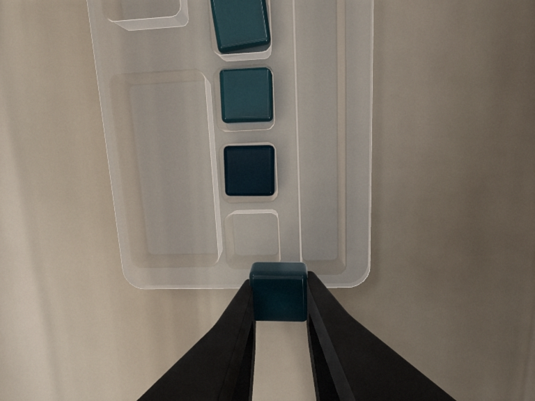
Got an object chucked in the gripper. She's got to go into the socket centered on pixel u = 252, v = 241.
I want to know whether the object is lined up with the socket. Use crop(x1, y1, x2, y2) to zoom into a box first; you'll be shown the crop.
crop(170, 160, 380, 370)
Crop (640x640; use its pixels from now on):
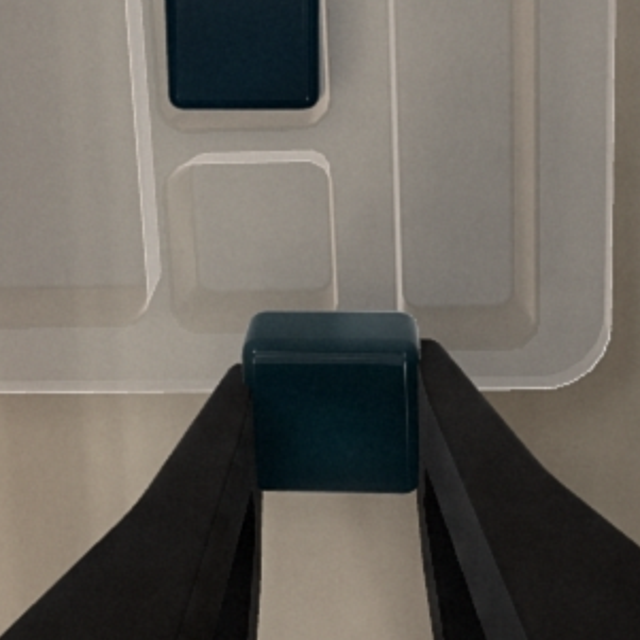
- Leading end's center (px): [335, 377]
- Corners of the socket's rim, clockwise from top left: [162, 164], [331, 159], [338, 330], [174, 332]
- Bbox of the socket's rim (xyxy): [162, 159, 338, 332]
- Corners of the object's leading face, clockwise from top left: [250, 305], [416, 305], [417, 447], [259, 445]
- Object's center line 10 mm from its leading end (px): [331, 426]
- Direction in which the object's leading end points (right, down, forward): [0.09, -0.30, 0.95]
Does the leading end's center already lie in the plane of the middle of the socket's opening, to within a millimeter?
No
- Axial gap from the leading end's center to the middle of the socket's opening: 8.4 mm
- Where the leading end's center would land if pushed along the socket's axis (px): [337, 349]
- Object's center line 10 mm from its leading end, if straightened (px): [332, 416]
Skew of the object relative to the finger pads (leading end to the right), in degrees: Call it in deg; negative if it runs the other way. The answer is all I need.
+4.0
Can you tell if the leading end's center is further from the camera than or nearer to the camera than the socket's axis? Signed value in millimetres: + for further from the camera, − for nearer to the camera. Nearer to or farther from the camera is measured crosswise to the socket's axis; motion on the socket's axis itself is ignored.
+11.2
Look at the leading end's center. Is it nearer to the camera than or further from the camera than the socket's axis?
Further
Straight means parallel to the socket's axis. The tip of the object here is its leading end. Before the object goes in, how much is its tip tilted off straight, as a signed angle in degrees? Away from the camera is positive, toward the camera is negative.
-7.6°
